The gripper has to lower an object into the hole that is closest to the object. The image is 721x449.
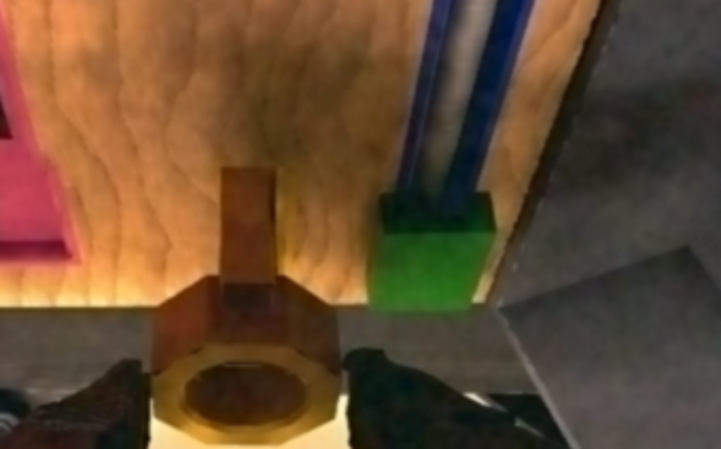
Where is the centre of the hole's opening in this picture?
(256, 234)
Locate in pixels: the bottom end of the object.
(241, 246)
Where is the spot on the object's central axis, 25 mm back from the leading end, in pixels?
(244, 381)
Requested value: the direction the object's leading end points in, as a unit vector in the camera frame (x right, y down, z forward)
[0.02, -0.74, 0.67]
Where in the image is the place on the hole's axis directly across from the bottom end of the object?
(257, 289)
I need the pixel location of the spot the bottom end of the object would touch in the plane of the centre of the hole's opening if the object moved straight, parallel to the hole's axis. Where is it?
(240, 188)
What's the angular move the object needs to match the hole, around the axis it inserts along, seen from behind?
2 degrees counterclockwise
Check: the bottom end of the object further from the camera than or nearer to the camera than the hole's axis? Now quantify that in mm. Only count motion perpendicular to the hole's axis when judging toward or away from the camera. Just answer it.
nearer, 14.1 mm
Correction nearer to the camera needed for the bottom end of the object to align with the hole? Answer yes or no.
no
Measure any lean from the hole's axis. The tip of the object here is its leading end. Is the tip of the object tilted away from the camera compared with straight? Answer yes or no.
yes
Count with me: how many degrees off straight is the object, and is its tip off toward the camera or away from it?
9 degrees, away from the camera.
